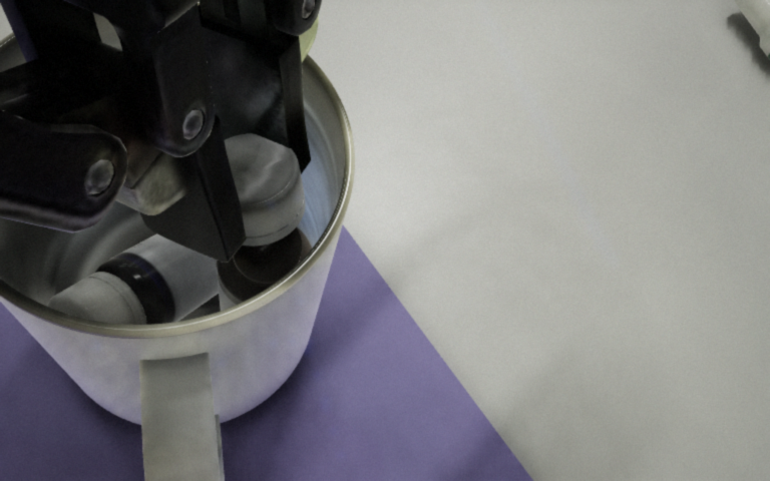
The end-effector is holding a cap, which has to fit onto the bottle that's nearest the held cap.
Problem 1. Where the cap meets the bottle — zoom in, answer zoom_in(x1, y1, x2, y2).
zoom_in(170, 120, 350, 300)
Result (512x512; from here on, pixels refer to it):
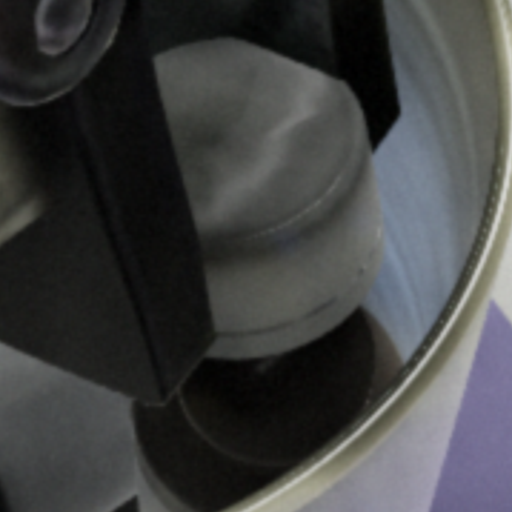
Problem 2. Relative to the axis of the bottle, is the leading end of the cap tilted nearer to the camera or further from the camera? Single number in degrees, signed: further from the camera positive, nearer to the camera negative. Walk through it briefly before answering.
If it were straight, the cap would be seen about 28° from end-on
It's seen about 38° from end-on
Its upper end leans 38 - 28 = 10° further from the camera, so its leading end points nearer to the camera
Answer: -10
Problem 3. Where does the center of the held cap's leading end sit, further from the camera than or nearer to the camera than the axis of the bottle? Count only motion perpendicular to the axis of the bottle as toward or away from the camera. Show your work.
Leading end at [249, 249], bottle at [276, 353]
Gap along the axis ≈ 8.3 mm
Pushed straight on, it lands at [247, 296]
Its miss has a component of 55.3 px further from the camera
Scale that way ≈ 10.92 px/mm
Offset = 55.3 / 10.92 = 5.1 mm
Answer: further
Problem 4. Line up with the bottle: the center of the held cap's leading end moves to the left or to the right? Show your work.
Leading end at [249, 249], bottle at [276, 353]
Gap along the axis ≈ 8.3 mm
Pushed straight on, it lands at [247, 296]
Its miss has a component of 32.1 px to the left
Scale that way ≈ 12.36 px/mm
Offset = 32.1 / 12.36 = 2.6 mm
Answer: right
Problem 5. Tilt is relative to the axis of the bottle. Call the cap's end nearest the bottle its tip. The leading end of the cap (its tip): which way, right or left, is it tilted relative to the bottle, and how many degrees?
Right, 10°
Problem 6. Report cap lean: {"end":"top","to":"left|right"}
{"end":"top","to":"left"}
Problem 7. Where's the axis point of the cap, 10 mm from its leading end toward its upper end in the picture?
[229, 168]
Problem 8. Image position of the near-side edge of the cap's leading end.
[238, 362]
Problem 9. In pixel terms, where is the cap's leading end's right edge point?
[385, 243]
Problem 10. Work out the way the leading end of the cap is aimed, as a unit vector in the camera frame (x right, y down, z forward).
[-0.01, 0.57, 0.82]
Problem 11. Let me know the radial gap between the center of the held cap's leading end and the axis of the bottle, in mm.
5.7
